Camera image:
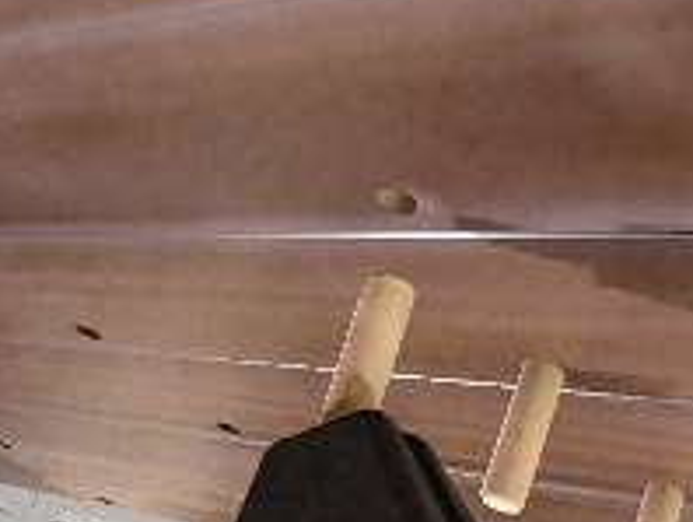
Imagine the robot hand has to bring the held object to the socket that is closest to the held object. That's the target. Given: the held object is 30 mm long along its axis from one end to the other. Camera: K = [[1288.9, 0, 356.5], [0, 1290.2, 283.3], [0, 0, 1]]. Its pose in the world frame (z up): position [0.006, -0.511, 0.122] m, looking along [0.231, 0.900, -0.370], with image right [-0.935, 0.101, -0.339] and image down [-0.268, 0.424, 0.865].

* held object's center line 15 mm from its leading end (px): [350, 411]
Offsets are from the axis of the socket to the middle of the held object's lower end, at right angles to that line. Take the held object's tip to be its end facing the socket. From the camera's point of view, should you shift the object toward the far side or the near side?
The near side
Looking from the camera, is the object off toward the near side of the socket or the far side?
Far side
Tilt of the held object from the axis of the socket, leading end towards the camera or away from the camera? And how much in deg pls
towards, 3°
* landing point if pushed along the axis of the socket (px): [417, 217]
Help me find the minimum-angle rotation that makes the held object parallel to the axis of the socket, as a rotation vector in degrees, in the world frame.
[4, 2, 0]
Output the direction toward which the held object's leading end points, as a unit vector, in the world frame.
[0.03, -0.06, -1.00]
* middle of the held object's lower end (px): [392, 283]
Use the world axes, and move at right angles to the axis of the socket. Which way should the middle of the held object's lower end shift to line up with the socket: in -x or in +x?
+x
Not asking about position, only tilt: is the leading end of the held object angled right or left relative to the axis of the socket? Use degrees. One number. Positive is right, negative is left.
-2
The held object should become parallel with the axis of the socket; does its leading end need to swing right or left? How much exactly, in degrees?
right, 2°
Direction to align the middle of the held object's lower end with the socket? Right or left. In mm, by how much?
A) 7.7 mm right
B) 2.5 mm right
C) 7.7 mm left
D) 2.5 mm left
D
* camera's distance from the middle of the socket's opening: 14.2 cm
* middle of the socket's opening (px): [399, 202]
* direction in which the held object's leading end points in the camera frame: [0.31, -0.90, 0.32]
